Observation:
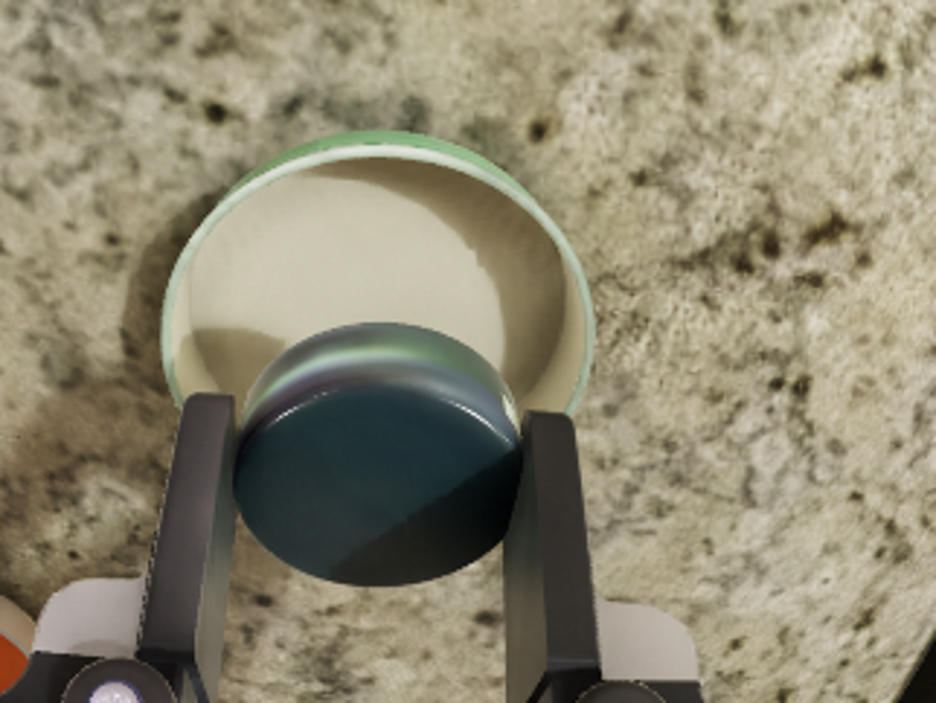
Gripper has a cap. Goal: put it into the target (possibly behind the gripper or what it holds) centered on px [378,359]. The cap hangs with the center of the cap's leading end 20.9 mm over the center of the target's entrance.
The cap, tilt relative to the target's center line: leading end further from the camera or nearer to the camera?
nearer

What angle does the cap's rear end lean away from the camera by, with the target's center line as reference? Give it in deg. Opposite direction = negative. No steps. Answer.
4

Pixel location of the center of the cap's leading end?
(379, 434)

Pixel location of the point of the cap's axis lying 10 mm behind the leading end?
(380, 483)

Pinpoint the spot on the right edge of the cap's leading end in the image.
(516, 432)

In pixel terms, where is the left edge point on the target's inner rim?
(171, 366)

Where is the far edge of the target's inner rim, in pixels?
(381, 514)

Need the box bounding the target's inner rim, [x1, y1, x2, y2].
[171, 158, 585, 513]

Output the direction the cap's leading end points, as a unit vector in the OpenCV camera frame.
[-0.02, -0.71, 0.70]

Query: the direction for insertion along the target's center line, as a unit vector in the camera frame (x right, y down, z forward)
[-0.02, -0.66, 0.75]

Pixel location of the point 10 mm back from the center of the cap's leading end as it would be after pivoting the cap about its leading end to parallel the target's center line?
(380, 479)

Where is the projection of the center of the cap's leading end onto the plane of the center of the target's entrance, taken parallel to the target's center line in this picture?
(377, 358)

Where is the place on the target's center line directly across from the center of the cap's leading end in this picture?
(379, 435)
